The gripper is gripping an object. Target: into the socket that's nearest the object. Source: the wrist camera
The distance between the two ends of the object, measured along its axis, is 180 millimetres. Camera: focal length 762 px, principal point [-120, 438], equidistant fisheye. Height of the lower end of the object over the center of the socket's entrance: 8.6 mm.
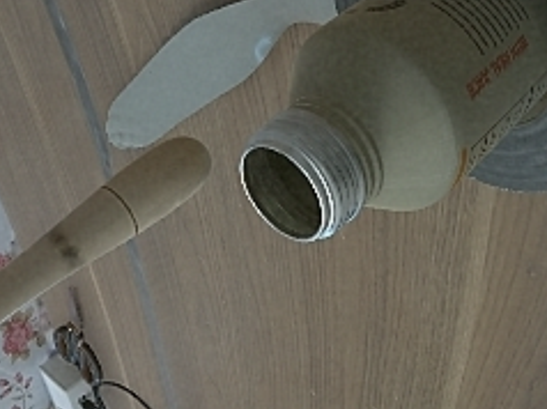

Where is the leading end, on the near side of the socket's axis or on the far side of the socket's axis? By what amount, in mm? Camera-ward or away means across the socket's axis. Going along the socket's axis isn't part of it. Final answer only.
6 mm to the far side

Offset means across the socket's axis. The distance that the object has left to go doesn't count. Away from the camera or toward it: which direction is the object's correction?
Toward the camera.

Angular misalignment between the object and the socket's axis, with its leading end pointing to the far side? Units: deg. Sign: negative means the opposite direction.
-4

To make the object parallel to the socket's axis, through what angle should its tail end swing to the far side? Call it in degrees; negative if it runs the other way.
-4
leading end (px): [203, 149]
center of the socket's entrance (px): [280, 193]
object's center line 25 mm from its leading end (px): [141, 194]
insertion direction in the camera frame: [0.80, -0.60, 0.01]
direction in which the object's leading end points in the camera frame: [0.80, -0.59, -0.06]
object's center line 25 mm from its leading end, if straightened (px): [144, 192]
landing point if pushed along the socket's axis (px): [223, 135]
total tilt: 4 deg
